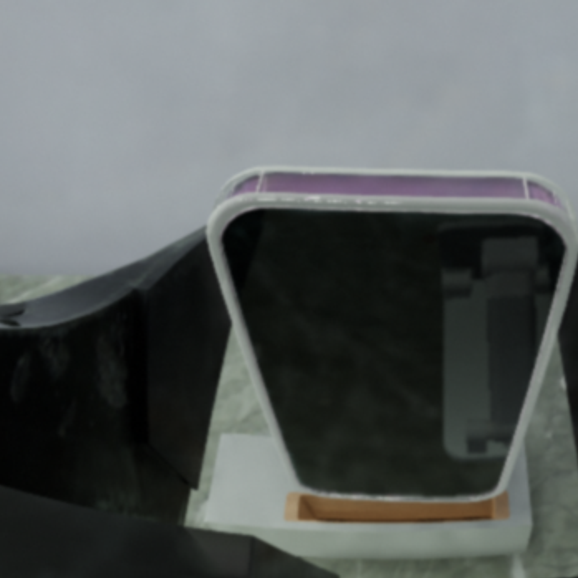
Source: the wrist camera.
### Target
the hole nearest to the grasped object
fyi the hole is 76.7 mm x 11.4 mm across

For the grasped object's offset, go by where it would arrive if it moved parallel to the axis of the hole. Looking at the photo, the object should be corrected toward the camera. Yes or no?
Yes
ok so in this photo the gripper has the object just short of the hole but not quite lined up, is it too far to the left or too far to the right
too far to the right
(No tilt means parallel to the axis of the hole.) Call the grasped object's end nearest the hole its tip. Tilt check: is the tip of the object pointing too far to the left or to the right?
left
